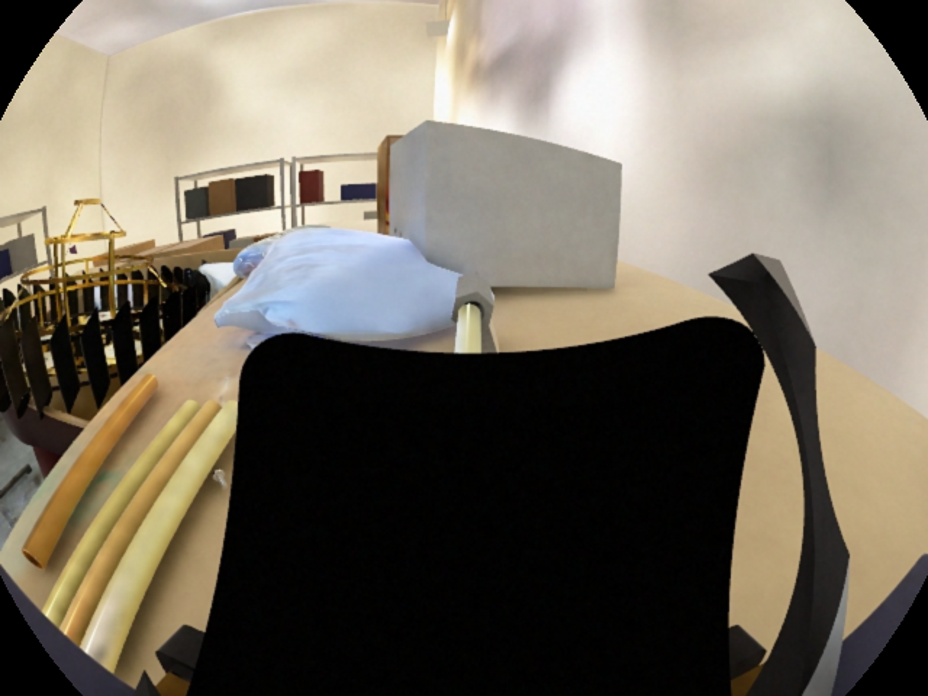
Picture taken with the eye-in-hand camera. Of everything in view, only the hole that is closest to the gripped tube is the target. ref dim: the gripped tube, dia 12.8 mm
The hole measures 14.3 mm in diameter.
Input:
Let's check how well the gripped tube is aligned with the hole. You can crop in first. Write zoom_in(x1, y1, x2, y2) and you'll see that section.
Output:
zoom_in(390, 260, 540, 410)
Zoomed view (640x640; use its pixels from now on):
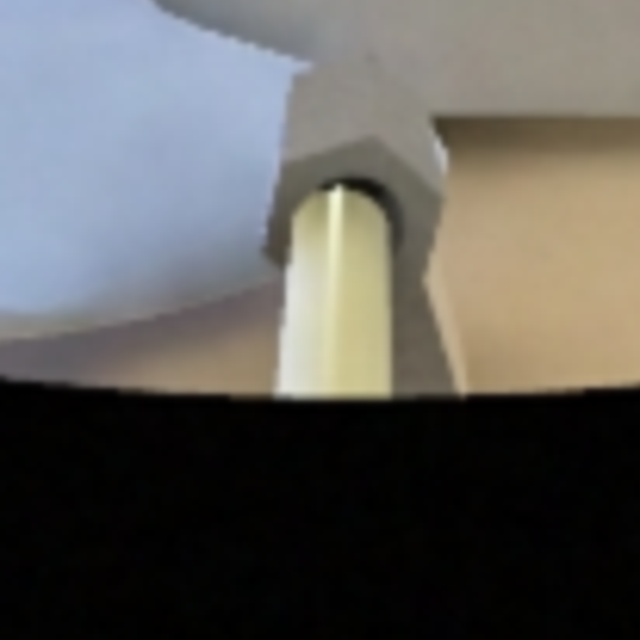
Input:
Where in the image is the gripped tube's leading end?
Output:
(340, 231)
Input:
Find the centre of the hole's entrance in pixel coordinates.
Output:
(352, 226)
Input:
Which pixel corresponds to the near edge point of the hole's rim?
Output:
(352, 176)
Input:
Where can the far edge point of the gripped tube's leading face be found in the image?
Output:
(340, 272)
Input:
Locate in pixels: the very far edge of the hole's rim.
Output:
(352, 275)
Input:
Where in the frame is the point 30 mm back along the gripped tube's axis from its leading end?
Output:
(335, 350)
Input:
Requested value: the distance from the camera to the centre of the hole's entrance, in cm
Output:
20.7 cm
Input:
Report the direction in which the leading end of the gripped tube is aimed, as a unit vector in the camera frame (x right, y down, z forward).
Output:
[0.03, -0.55, 0.83]
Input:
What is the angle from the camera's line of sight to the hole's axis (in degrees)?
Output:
19°
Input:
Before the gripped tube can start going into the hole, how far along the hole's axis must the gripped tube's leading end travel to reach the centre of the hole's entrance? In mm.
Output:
Hard to tell from this far: about 0 to 5 mm. A closer look would help.
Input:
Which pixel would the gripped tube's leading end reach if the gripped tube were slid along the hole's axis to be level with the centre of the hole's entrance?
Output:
(340, 226)
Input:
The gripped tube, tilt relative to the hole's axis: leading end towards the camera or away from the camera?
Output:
Towards
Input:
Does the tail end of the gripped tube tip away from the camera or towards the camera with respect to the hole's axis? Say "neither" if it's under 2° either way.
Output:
Away
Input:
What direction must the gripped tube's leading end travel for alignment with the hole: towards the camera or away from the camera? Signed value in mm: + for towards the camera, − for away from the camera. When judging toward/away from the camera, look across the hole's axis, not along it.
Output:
0.1
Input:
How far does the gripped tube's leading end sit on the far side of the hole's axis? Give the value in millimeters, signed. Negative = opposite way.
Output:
0.1
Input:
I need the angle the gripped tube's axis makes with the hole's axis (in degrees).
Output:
9°
